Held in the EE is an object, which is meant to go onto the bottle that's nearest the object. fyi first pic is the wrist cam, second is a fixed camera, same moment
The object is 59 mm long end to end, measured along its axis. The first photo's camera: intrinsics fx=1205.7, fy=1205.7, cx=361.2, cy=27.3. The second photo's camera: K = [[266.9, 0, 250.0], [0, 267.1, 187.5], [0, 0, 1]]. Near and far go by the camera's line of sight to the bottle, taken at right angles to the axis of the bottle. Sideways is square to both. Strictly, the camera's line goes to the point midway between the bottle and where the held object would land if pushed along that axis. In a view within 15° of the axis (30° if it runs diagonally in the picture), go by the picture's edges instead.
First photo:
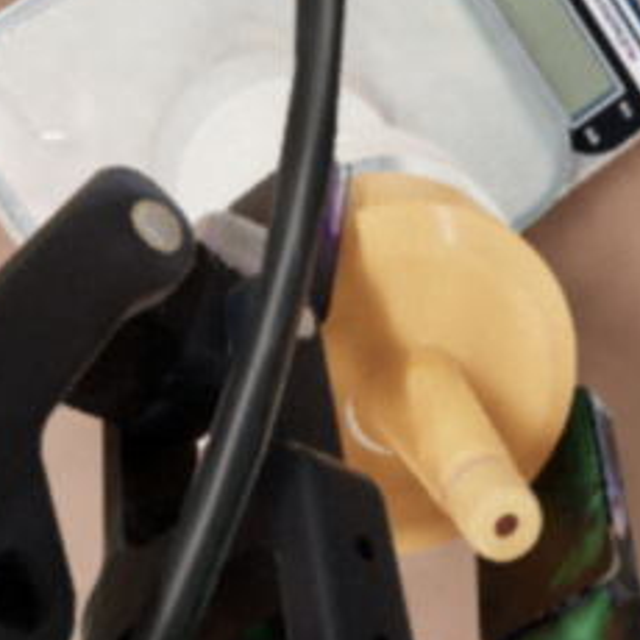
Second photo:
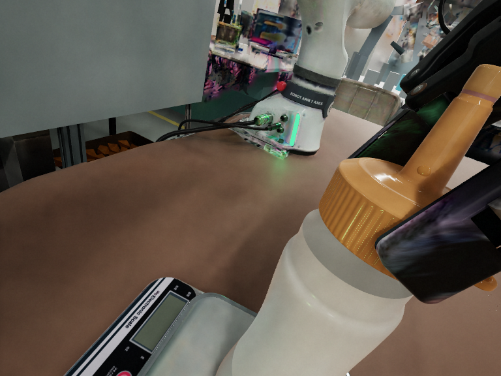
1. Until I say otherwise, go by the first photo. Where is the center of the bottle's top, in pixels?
(373, 279)
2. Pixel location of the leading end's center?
(376, 337)
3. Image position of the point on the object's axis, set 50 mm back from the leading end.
(480, 487)
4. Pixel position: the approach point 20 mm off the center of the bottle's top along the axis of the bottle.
(400, 307)
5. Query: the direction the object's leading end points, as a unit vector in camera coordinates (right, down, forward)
[-0.23, -0.11, 0.97]
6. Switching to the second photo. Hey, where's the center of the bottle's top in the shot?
(345, 267)
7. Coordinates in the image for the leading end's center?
(385, 233)
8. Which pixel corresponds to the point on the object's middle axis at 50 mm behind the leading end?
(474, 101)
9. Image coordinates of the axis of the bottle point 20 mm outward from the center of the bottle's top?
(367, 232)
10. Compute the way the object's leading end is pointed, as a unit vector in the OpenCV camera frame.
[-0.29, 0.84, 0.46]
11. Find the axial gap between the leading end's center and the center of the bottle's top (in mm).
22.4 mm
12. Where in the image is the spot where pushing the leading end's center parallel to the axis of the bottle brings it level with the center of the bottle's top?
(358, 272)
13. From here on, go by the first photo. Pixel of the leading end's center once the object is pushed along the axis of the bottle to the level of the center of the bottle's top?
(348, 301)
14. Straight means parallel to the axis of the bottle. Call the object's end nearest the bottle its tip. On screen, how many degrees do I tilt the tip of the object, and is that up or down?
4.5°, down
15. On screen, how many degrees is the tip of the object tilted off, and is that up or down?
4.5°, up
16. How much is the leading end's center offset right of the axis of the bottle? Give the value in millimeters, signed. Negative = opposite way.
-4.5
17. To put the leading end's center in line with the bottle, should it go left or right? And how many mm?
Right, 4.5 mm
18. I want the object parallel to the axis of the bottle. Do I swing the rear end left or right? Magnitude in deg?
Left, 1.4 degrees
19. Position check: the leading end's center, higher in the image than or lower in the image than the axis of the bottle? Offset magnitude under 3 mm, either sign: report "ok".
Lower
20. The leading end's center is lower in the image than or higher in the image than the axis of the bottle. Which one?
Lower
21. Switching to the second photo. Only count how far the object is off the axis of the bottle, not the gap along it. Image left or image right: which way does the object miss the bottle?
Image right
